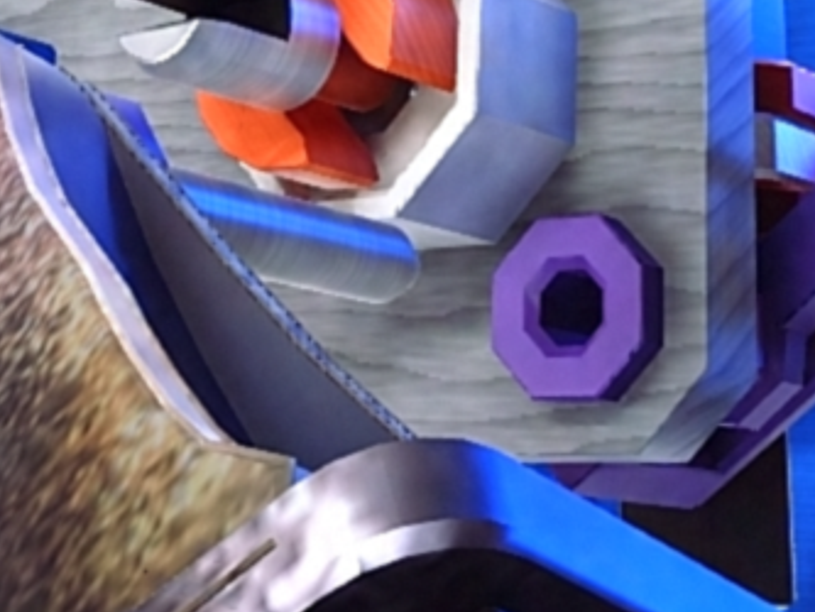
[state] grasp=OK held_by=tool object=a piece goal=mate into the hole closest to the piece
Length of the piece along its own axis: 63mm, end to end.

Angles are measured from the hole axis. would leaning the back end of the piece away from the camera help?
yes
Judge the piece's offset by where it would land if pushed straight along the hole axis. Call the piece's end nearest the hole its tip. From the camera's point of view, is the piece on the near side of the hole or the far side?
The near side.
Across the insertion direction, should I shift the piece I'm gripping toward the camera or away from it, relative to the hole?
I should shift it away from the camera.
